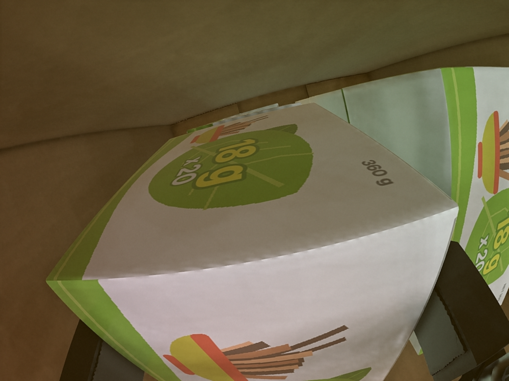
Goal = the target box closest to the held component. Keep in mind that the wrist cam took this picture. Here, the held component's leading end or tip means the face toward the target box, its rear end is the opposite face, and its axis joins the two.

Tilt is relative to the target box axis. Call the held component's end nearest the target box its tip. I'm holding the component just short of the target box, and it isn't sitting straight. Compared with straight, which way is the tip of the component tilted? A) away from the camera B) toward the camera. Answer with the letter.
B
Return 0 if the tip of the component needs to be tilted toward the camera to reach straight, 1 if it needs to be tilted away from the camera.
1
